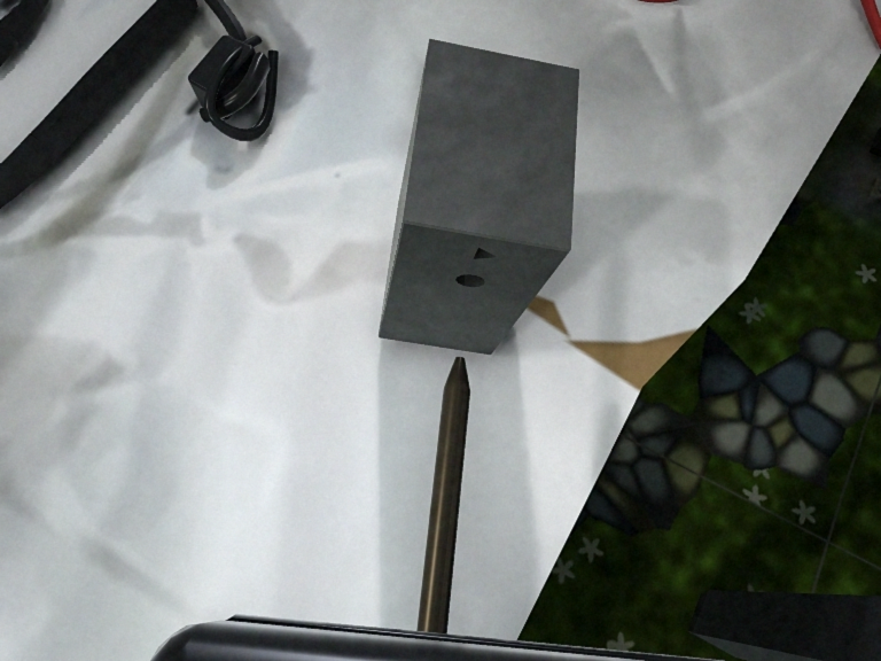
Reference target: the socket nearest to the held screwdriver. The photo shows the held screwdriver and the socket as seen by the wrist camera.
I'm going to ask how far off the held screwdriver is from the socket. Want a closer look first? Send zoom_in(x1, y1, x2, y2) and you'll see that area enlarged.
zoom_in(300, 160, 640, 500)
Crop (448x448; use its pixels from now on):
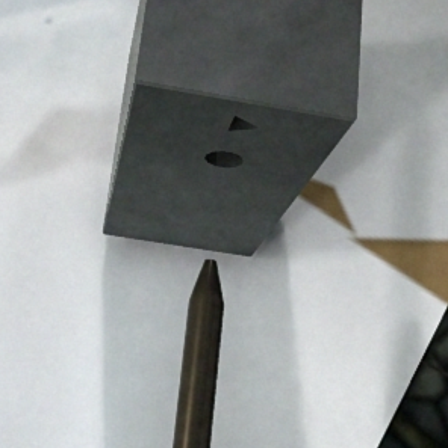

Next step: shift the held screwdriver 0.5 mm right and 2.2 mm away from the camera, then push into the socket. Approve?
Not yet. Swing the held screwdriver's tail end 3° toward the camera, pivoting on its leading end. Then make that move, and slide it straight in.
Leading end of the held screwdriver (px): (210, 260)
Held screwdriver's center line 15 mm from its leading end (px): (200, 353)
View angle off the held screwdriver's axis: 75°
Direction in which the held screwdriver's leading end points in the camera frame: [0.11, -0.95, 0.30]
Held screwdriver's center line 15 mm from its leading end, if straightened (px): (200, 353)
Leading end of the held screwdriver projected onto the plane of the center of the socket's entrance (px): (221, 153)
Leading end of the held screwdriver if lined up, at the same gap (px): (213, 265)
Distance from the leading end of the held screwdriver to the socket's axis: 2.2 mm
